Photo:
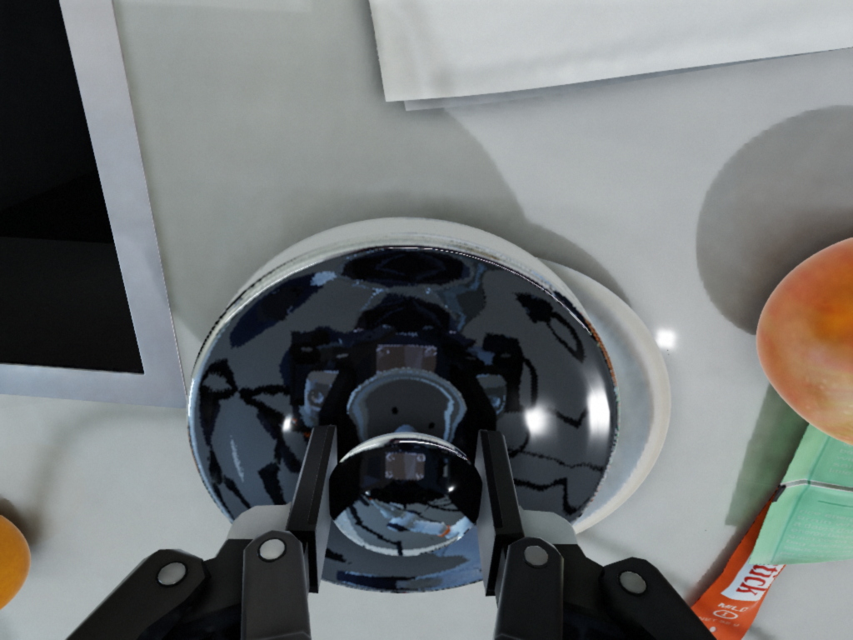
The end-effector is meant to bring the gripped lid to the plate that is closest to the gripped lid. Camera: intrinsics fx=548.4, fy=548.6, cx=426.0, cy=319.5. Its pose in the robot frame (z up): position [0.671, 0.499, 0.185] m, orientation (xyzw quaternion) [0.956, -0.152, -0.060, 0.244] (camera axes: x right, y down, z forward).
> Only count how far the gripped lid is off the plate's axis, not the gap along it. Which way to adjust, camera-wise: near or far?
Far.
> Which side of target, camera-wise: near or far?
Near.
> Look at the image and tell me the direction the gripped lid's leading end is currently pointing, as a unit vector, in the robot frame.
[-0.09, -0.05, -1.00]
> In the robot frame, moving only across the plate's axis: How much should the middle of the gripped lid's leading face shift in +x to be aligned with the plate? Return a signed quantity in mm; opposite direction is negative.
11.6
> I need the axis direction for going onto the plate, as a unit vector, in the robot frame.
[0.00, 0.00, -1.00]
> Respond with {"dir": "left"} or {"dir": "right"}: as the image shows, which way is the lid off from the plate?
{"dir": "left"}
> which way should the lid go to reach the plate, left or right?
right
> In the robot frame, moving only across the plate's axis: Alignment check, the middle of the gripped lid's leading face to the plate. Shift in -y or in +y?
-y
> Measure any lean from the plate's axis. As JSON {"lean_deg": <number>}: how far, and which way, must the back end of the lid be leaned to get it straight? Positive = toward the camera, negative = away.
{"lean_deg": -4}
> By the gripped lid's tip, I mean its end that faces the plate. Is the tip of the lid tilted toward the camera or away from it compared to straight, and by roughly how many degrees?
Away from the camera, 4°
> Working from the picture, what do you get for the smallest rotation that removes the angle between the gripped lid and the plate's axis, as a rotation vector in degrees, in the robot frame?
[3, -5, 0]
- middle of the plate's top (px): [469, 432]
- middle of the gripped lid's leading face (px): [406, 412]
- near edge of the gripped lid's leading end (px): [404, 216]
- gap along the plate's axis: 26.2 mm
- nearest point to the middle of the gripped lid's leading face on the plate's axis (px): [471, 482]
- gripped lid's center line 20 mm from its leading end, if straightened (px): [401, 455]
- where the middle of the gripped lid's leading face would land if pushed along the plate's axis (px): [411, 367]
